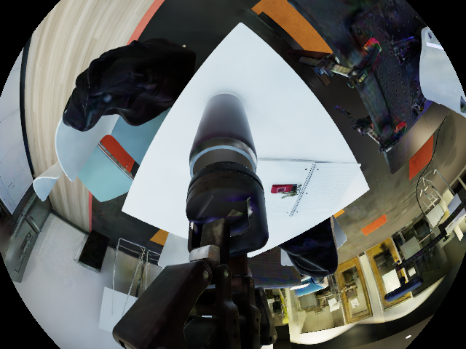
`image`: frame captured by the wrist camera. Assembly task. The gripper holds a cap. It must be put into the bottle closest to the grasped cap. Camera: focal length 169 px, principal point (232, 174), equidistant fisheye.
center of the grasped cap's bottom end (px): (225, 188)
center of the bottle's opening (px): (222, 173)
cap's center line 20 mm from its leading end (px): (225, 202)
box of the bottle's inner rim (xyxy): [192, 148, 252, 194]
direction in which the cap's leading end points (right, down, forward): [-0.03, -0.62, 0.78]
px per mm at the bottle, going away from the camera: 0.6
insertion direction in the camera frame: [-0.03, -0.67, 0.75]
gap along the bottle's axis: 22.6 mm
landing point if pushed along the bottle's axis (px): (225, 174)
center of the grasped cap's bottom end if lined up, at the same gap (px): (222, 188)
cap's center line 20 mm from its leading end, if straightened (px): (225, 203)
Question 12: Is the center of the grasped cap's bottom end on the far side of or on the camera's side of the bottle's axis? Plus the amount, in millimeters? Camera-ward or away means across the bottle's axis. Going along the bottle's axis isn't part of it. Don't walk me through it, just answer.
0.4 mm to the far side
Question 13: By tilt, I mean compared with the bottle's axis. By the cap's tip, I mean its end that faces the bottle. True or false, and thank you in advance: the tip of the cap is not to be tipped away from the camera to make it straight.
True
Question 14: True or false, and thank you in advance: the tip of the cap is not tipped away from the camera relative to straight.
False
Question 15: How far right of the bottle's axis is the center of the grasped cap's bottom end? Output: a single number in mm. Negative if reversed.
3.4
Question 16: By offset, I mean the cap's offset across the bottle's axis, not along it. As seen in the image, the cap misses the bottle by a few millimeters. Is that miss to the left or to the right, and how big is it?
To the right, 3.4 mm
